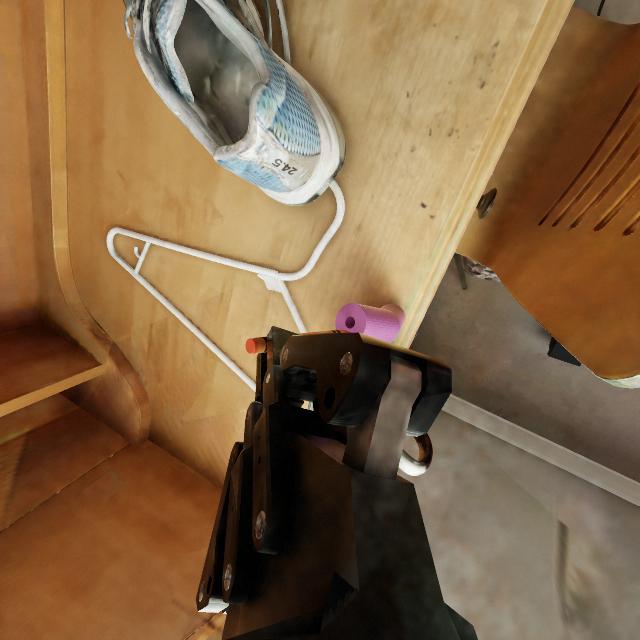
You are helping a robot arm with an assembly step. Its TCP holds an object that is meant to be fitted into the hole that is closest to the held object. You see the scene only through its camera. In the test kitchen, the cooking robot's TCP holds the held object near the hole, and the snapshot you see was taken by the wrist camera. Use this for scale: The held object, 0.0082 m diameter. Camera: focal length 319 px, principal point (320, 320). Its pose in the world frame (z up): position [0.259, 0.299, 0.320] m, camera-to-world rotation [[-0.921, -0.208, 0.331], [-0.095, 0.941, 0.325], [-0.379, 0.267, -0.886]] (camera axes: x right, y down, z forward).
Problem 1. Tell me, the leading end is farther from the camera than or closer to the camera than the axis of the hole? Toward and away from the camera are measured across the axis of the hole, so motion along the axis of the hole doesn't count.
Closer

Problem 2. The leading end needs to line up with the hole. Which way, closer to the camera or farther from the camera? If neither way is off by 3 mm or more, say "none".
Farther

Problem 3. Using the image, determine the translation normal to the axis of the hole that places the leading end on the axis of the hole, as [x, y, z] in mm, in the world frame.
[4.8, -6.9, -4.1]

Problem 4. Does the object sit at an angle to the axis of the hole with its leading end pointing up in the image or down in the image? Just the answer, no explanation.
Up

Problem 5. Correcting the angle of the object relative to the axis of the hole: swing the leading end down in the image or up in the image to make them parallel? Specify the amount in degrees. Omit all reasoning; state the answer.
Down, 6°

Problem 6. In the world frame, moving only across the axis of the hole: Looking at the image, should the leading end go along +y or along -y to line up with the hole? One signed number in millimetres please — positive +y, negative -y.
-7

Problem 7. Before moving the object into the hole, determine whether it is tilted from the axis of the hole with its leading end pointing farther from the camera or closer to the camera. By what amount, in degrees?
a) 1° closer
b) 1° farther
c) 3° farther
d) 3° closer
c

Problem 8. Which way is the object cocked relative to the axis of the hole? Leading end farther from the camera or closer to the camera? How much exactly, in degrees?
Farther, 3°

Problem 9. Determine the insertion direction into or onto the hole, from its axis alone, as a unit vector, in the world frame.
[-0.40, 0.25, -0.88]
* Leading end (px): (350, 334)
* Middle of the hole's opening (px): (350, 322)
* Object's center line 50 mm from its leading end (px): (303, 339)
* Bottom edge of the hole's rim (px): (349, 328)
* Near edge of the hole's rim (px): (354, 323)
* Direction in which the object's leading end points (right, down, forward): [0.64, -0.03, 0.77]
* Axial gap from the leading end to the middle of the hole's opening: 4 mm
